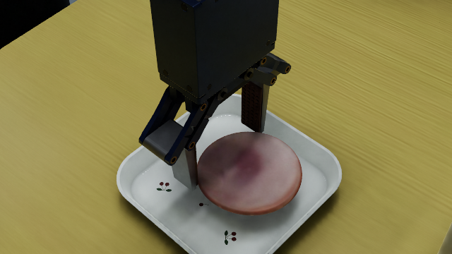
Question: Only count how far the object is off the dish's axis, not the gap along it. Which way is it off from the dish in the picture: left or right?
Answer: Right
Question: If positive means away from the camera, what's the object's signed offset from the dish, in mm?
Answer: -4.4 mm
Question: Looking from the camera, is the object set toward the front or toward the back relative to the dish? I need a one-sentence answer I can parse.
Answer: It is set toward the front.
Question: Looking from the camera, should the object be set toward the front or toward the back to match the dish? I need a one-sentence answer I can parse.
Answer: It should be set toward the back.
